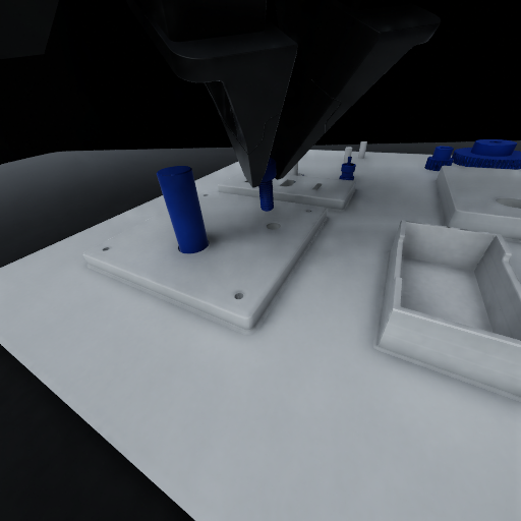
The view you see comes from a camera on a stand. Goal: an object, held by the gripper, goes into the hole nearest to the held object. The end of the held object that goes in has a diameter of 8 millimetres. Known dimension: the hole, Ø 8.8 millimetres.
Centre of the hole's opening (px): [273, 225]
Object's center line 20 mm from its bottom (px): [265, 176]
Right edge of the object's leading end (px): [273, 207]
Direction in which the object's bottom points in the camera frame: [0.08, 0.70, 0.71]
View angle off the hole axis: 62°
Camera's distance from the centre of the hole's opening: 14.6 cm
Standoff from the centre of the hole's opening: 10 mm
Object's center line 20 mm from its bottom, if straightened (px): [265, 174]
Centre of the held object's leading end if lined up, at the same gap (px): [273, 210]
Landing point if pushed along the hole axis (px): [267, 222]
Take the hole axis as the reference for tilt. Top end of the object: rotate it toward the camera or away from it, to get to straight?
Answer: Away
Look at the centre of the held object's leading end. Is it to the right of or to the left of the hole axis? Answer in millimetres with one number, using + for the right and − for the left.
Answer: -4
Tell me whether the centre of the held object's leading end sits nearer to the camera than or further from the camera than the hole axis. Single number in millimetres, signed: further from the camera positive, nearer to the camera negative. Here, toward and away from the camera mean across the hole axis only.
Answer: 5
